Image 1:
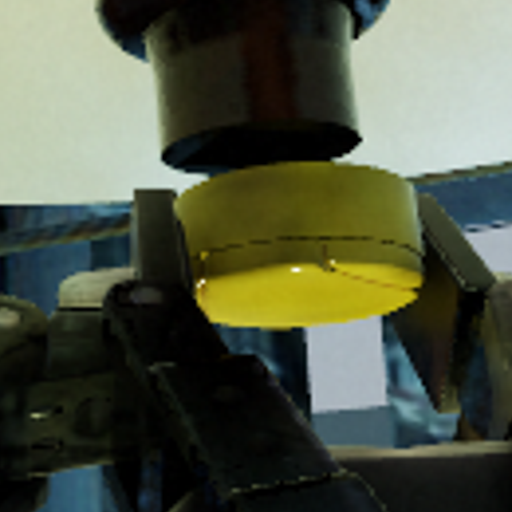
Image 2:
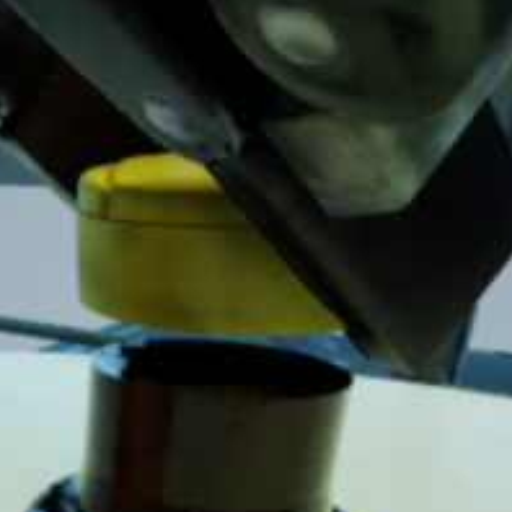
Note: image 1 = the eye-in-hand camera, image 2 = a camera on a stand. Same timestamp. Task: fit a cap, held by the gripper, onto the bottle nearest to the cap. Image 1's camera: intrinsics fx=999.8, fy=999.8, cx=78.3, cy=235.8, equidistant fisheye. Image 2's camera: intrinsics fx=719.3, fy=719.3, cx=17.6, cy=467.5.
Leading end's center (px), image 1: [293, 203]
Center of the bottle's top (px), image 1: [261, 150]
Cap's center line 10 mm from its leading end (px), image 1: [297, 263]
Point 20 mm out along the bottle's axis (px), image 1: [272, 275]
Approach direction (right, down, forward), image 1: [-0.05, -0.98, 0.19]
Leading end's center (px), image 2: [227, 295]
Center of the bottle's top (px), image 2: [216, 364]
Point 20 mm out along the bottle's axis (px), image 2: [238, 196]
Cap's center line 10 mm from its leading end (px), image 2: [235, 215]
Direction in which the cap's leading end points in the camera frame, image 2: [0.03, 0.90, 0.44]
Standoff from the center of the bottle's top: 7.7 mm
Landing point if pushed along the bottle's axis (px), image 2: [219, 352]
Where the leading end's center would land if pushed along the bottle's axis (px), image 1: [289, 157]

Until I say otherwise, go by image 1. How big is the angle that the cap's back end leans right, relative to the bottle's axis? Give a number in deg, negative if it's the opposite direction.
-2

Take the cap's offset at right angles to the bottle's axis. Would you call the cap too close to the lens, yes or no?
No

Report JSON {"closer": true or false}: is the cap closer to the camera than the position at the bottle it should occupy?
{"closer": false}

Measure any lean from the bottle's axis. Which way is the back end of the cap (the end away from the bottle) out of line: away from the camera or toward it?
Toward it

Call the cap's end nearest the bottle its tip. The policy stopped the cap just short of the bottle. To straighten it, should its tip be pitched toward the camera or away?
Its tip should be pitched toward the camera.

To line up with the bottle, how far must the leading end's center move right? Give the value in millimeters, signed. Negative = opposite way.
-4.4
